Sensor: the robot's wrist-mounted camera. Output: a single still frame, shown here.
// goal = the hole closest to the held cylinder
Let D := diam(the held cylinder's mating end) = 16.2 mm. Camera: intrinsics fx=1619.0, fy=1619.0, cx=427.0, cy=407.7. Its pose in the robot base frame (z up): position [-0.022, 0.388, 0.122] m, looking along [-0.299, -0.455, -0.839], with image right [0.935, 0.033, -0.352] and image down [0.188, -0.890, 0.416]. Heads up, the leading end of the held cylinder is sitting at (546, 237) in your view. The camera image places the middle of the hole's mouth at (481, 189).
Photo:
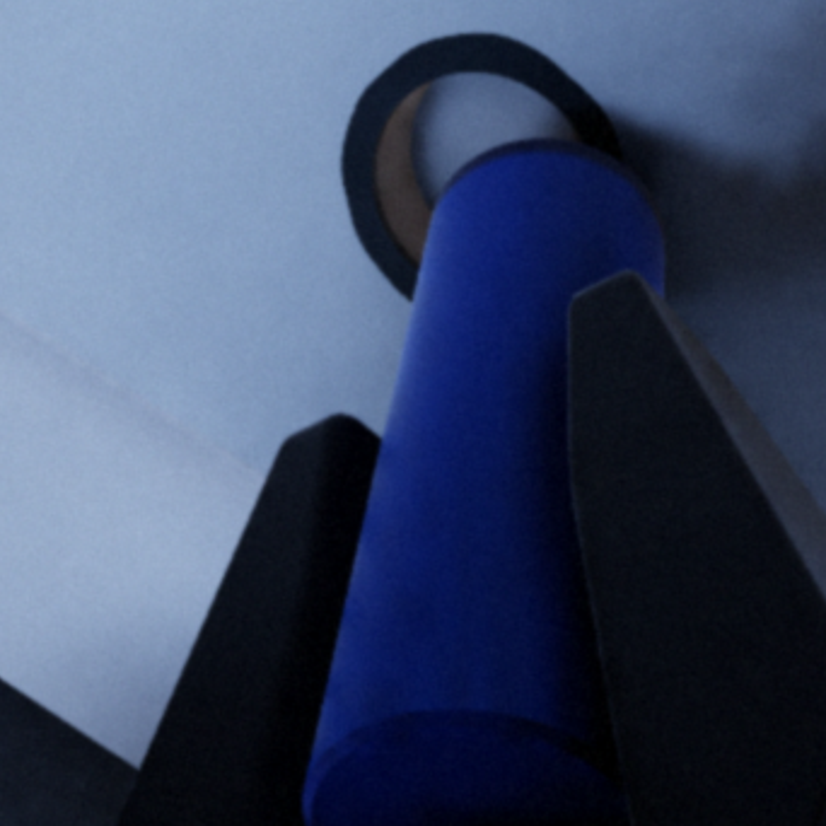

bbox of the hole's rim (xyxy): [371, 72, 596, 299]
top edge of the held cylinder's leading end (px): (549, 134)
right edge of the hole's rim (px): (596, 203)
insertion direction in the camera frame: [0.35, -0.42, 0.84]
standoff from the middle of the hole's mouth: 0.0045 m
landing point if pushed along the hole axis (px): (565, 217)
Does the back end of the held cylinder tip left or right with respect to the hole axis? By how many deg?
12.9 degrees right
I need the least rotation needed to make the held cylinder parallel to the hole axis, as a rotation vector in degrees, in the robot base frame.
[-12, -13, 0]
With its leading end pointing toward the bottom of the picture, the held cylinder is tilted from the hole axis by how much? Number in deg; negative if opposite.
-12.6
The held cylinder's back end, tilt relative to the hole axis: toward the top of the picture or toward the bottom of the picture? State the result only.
down
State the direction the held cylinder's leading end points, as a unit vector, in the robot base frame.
[-0.23, 0.21, -0.95]
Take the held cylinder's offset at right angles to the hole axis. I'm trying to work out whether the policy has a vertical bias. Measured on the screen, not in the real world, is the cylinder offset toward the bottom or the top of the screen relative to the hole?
Bottom
